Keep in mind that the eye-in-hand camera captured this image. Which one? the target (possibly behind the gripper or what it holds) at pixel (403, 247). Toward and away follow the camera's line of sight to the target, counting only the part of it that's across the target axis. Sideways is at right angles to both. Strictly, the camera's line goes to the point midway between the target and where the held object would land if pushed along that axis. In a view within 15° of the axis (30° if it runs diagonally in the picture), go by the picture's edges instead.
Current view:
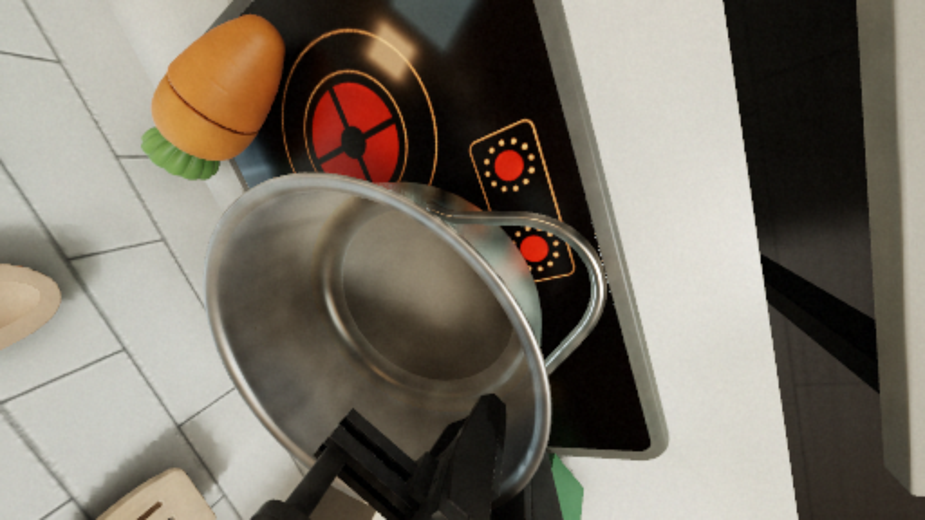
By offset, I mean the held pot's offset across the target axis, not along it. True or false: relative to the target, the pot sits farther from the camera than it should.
False
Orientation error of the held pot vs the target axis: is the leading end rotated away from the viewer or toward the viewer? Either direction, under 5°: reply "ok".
ok
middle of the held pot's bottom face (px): [421, 301]
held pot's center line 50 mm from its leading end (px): [352, 371]
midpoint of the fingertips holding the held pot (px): [496, 429]
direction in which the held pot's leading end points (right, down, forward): [0.32, -0.32, 0.89]
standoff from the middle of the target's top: 19 mm
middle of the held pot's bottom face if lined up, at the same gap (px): [382, 258]
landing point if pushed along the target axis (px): [438, 285]
